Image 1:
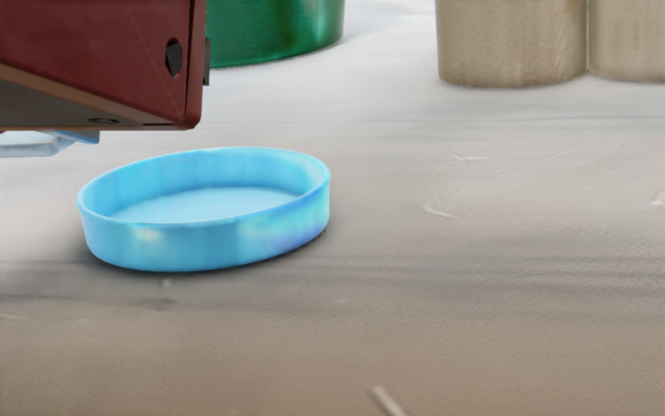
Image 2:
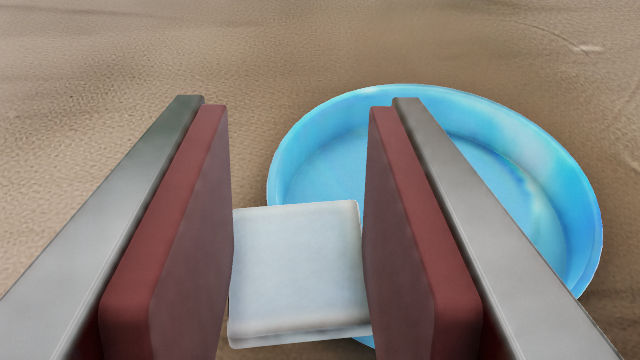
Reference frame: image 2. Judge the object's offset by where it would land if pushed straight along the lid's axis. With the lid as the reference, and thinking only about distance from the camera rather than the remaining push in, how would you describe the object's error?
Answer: Closer to the camera than the target
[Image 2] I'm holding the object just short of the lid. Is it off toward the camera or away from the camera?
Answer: It's off toward the camera.
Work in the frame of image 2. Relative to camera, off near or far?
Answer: Near
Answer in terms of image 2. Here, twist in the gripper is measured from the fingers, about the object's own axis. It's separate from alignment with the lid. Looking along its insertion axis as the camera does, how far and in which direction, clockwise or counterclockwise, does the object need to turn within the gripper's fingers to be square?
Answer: It needs to turn 4° clockwise in the fingers.
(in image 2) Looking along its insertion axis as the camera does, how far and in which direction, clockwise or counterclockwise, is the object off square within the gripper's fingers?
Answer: It's 4° counterclockwise off square in the fingers.
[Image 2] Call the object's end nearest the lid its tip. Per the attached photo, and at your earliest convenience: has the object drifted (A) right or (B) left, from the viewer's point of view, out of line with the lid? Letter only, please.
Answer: B
